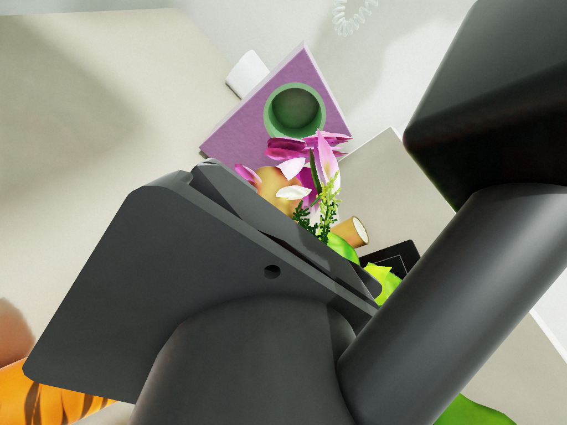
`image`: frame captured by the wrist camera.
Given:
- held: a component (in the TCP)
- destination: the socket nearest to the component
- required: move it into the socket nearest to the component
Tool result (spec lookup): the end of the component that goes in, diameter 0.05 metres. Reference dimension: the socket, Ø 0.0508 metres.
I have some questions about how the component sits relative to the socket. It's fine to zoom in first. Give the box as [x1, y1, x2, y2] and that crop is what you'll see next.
[210, 50, 420, 260]
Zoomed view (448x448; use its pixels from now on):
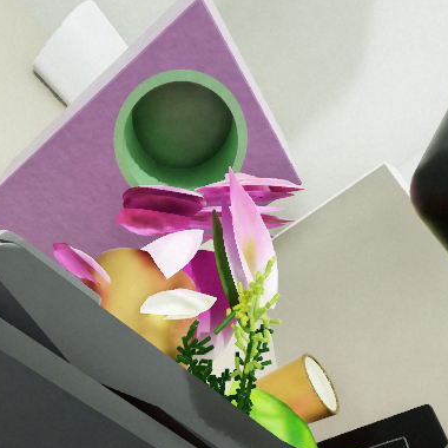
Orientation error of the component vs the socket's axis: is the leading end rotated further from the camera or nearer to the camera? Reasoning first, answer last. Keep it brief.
Leading end at (146, 292)
10 mm back along its center line: (137, 312)
If it were straight, that would be at (143, 310)
The difference has a component of 3.9 px further from the camera
At about 2.04 px/mm, that's 3.9 / 2.04 = 1.9 mm
Its rear end leans asin(1.9 / 10) = 11° that way, so its leading end points nearer to the camera
Answer: nearer
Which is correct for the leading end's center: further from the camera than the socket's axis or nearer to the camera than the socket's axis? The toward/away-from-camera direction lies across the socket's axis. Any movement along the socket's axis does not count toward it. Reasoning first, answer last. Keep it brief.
Leading end at (146, 292), socket at (179, 147)
Gap along the axis ≈ 66.5 mm
Pushed straight in, it lands at (157, 208)
Its miss has a component of 63.3 px further from the camera
Scale that way ≈ 2.1 px/mm
Offset = 63.3 / 2.1 = 30.1 mm
Answer: further
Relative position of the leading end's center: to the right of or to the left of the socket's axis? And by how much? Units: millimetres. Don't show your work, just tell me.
left, 6.8 mm
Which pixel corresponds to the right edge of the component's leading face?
(203, 311)
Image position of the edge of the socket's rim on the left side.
(122, 140)
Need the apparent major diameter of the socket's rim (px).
121 px
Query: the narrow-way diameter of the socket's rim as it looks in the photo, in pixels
115 px
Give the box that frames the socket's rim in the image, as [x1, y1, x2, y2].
[122, 81, 238, 201]
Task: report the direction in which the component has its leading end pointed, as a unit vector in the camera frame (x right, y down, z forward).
[0.32, -0.78, 0.53]
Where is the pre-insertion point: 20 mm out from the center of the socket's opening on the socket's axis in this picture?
(178, 166)
